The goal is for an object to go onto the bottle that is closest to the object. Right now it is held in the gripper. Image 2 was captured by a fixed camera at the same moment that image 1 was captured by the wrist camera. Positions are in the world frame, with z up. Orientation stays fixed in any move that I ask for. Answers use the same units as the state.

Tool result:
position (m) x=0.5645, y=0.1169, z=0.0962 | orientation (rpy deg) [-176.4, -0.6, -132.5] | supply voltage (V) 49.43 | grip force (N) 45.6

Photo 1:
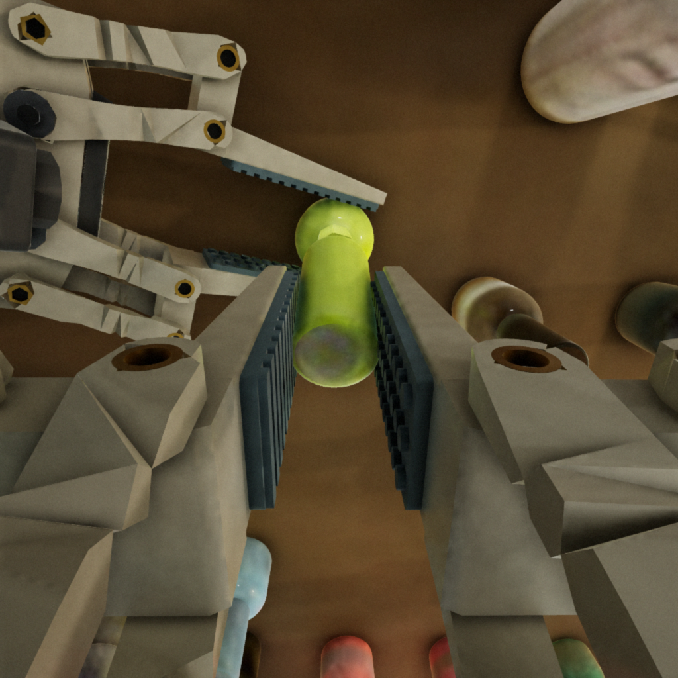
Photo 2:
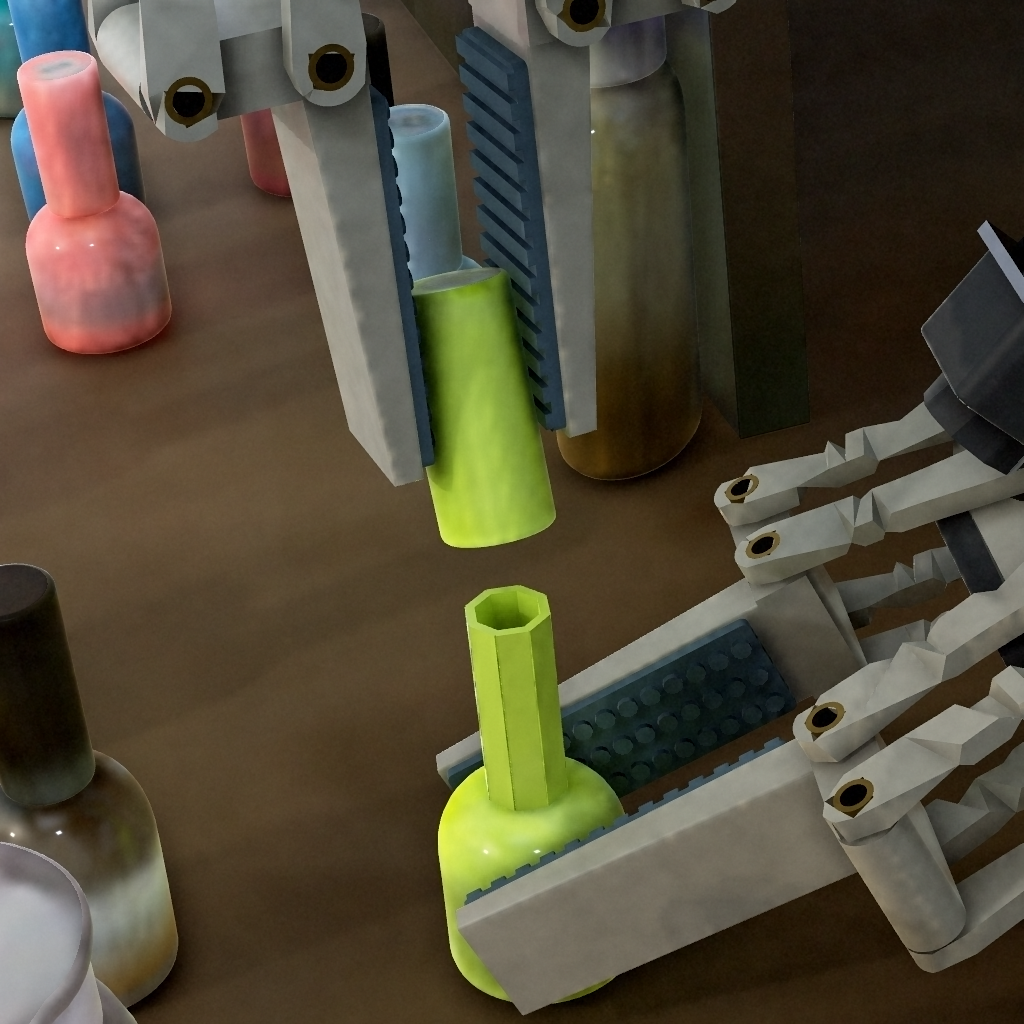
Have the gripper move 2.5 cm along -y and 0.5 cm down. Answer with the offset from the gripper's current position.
x=0.0000, y=-0.0250, z=-0.0050
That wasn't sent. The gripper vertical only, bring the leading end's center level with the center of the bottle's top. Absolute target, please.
x=0.5645, y=0.1169, z=0.0827
